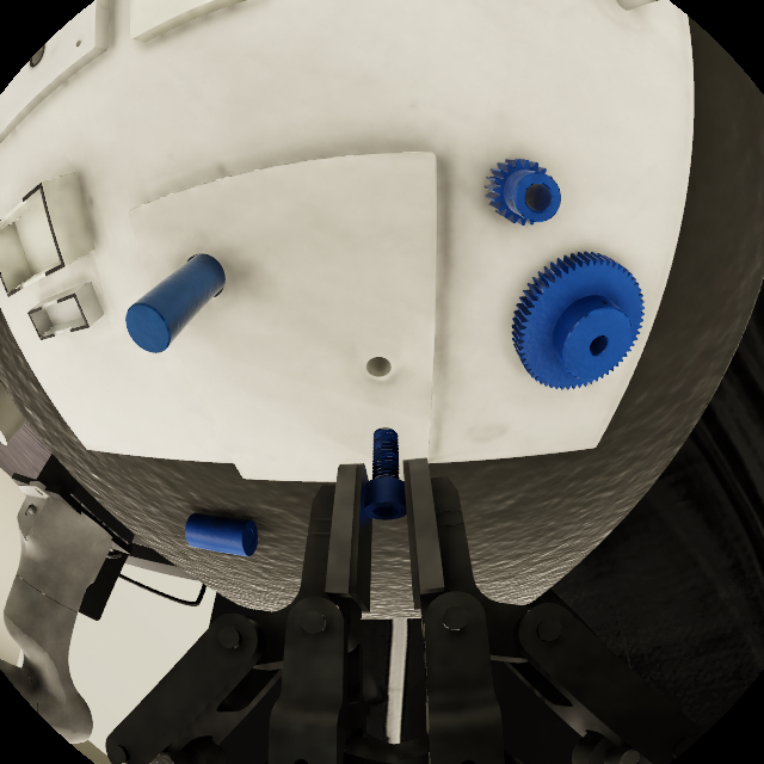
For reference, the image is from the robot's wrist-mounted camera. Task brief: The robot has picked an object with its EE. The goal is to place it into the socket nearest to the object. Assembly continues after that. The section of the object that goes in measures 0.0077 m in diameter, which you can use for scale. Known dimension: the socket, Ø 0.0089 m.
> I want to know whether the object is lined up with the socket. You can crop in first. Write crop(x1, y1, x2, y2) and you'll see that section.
crop(270, 330, 480, 540)
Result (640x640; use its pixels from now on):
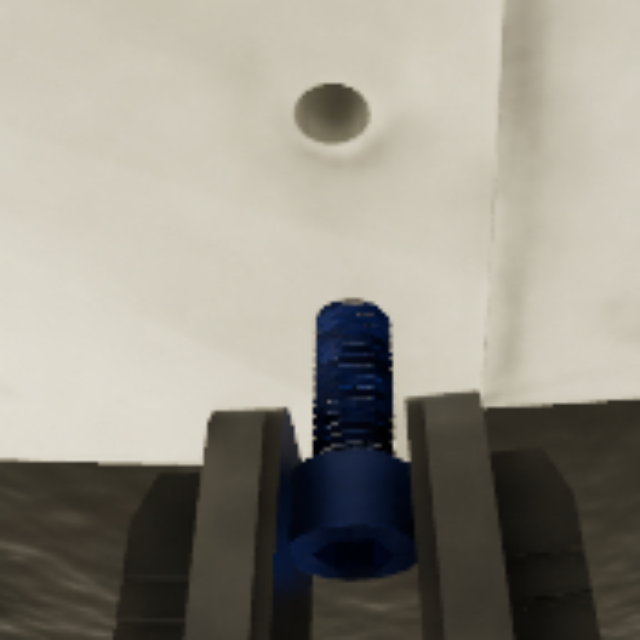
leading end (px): (353, 320)
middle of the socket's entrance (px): (332, 115)
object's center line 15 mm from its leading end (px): (353, 445)
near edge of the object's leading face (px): (353, 296)
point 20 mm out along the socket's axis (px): (328, 227)
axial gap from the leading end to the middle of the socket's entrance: 28.9 mm
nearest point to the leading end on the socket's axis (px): (327, 288)
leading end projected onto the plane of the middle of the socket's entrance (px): (353, 147)
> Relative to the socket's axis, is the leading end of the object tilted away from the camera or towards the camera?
towards
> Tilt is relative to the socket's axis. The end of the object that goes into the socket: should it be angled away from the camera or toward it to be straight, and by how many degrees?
Away from the camera, 3.8°
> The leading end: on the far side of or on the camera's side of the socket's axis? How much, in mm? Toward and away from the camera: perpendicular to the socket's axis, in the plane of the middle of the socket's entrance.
far side, 4.8 mm
